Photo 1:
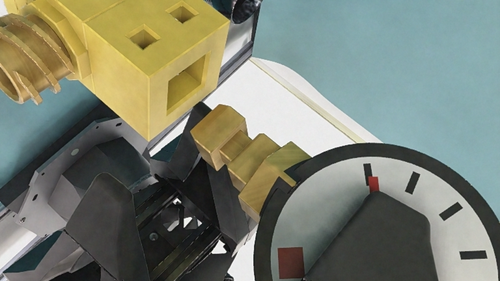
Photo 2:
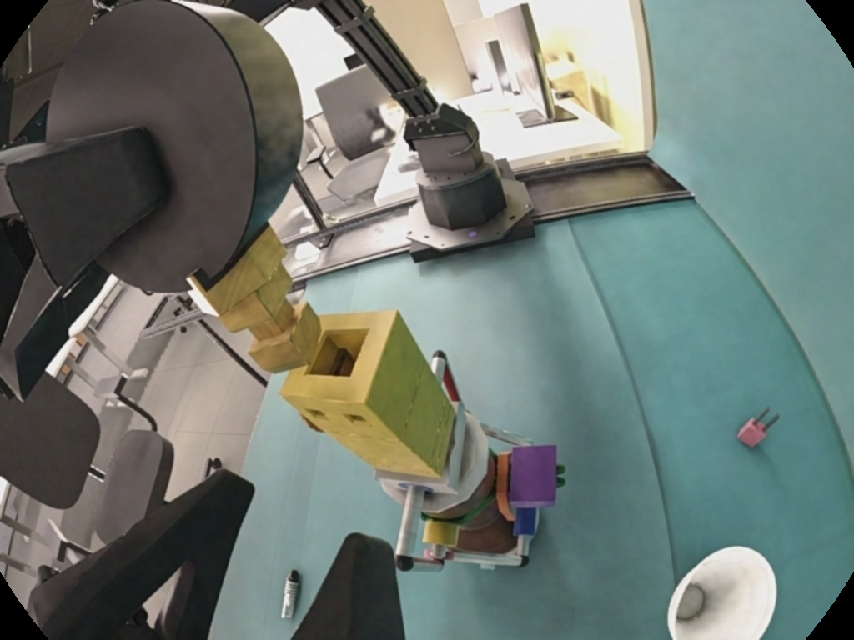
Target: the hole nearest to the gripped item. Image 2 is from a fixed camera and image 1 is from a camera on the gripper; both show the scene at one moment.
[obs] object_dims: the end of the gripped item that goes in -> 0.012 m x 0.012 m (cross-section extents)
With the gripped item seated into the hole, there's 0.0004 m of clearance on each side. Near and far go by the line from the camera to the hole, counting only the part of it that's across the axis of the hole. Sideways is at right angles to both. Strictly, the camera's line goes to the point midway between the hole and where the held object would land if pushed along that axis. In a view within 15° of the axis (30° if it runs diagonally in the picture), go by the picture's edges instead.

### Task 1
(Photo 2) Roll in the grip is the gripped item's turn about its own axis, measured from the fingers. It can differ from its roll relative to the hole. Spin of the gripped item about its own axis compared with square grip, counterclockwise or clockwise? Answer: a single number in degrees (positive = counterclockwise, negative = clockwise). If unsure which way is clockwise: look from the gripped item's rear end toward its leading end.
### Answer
8
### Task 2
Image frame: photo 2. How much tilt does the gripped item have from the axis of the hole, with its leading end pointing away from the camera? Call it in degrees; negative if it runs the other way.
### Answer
-7
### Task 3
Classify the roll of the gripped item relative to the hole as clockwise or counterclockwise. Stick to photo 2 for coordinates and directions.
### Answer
counterclockwise
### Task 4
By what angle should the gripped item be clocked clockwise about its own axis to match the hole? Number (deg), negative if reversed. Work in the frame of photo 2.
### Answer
15
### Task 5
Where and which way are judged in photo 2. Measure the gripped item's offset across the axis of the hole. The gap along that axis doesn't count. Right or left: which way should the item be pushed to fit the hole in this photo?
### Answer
It should be pushed to the right.
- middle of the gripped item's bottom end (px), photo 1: (207, 125)
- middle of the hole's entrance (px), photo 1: (188, 83)
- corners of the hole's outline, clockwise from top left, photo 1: (169, 81), (209, 52), (203, 86), (167, 113)
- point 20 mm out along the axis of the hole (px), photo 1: (250, 134)
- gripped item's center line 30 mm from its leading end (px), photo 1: (299, 203)
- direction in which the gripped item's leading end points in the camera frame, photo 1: [-0.73, -0.60, 0.33]
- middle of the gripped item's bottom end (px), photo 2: (298, 353)
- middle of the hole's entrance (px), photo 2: (336, 352)
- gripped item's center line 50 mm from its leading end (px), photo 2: (159, 149)
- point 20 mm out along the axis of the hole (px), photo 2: (289, 294)
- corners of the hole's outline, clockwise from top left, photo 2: (325, 331), (367, 330), (349, 376), (305, 373)
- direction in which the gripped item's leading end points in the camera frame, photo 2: [0.35, 0.72, 0.59]
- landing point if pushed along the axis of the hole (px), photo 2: (320, 376)
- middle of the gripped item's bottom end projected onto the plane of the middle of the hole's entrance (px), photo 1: (181, 104)
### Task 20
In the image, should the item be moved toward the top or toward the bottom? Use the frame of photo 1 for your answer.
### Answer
Top
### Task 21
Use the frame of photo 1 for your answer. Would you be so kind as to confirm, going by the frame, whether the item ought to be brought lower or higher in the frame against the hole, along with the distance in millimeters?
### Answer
Higher, 5 mm
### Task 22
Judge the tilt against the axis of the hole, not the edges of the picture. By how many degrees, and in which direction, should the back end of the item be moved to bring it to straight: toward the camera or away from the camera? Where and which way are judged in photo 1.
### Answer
7°, away from the camera
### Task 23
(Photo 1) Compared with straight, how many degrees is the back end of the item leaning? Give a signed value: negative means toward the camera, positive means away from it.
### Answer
-7°
